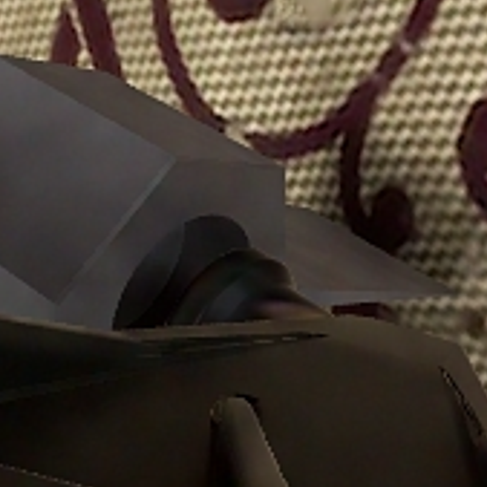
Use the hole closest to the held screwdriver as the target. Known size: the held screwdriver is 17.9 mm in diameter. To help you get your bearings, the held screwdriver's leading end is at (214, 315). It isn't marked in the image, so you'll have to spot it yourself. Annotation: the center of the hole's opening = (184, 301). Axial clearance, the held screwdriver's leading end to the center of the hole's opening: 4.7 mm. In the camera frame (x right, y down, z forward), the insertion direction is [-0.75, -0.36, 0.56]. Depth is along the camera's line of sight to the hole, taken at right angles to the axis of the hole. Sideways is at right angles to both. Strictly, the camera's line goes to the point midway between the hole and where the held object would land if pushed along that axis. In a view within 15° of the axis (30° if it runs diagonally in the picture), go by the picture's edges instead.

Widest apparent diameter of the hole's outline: 193 px
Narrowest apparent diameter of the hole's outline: 111 px
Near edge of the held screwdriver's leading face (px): (178, 292)
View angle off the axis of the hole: 54 degrees
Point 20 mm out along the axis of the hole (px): (314, 385)
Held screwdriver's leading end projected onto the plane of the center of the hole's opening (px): (185, 297)
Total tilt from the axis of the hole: 4 degrees
